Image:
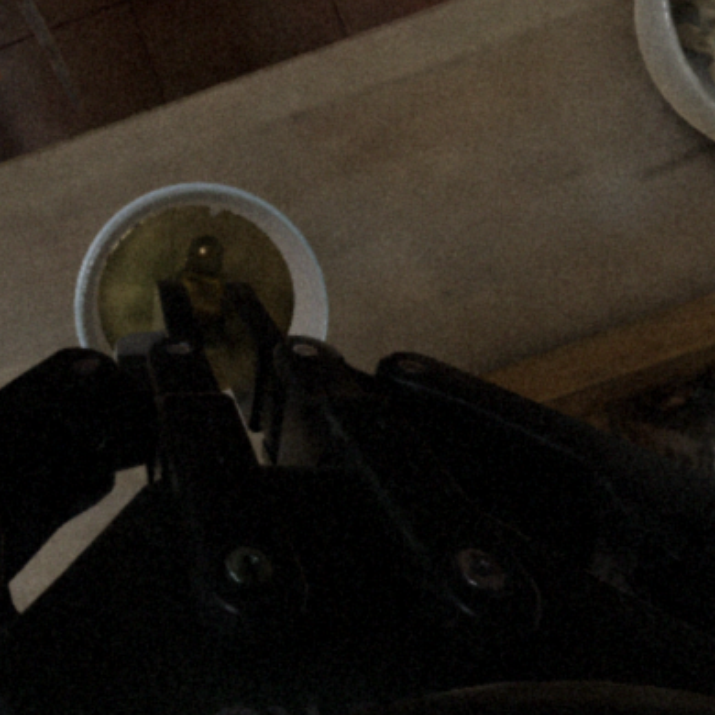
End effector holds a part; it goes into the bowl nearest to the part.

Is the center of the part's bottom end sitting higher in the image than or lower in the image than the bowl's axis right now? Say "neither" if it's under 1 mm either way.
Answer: higher
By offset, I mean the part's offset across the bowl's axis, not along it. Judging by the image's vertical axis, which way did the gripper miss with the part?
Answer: Up
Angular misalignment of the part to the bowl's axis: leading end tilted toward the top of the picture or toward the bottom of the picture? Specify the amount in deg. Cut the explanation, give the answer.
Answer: 12.1 deg up
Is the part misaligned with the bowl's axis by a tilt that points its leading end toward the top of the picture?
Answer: yes
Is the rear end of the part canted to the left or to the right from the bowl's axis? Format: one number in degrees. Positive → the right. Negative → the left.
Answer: 0.7
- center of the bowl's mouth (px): (202, 311)
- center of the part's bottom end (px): (194, 301)
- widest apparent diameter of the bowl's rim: 243 px
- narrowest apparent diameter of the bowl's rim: 237 px
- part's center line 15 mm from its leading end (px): (197, 315)
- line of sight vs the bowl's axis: 5.5 deg
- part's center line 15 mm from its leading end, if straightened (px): (196, 304)
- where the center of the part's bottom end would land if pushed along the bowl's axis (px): (190, 296)
